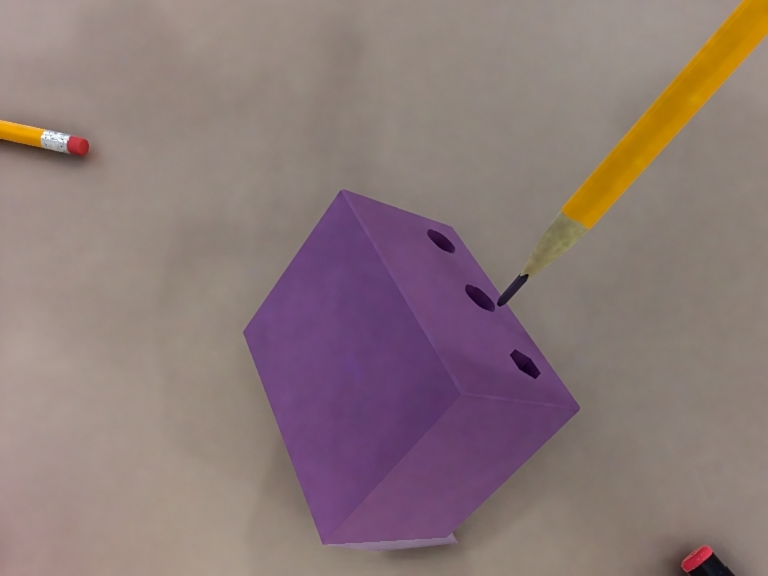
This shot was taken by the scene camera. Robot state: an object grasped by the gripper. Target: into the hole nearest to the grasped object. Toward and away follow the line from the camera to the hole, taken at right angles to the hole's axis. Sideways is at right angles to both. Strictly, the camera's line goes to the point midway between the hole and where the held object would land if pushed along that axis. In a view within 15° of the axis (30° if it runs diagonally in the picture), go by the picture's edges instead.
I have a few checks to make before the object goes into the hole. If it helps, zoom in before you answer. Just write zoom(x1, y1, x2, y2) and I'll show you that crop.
zoom(420, 240, 590, 410)
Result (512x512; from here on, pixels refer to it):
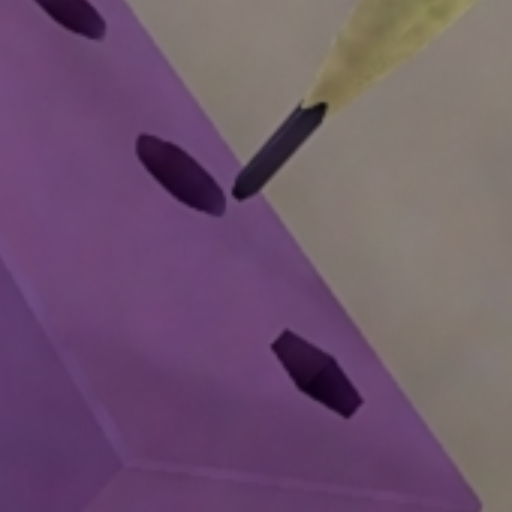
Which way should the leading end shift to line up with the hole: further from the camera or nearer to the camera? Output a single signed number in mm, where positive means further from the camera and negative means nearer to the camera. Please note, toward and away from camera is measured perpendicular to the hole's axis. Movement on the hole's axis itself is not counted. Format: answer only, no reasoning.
3.1
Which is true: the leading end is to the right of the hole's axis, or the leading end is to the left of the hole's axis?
right
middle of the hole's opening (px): (181, 174)
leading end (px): (236, 197)
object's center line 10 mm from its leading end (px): (321, 101)
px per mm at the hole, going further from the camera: 4.7
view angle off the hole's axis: 69 degrees
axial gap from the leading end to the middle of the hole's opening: 2.7 mm
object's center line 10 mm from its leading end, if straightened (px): (321, 100)
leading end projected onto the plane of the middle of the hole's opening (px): (213, 222)
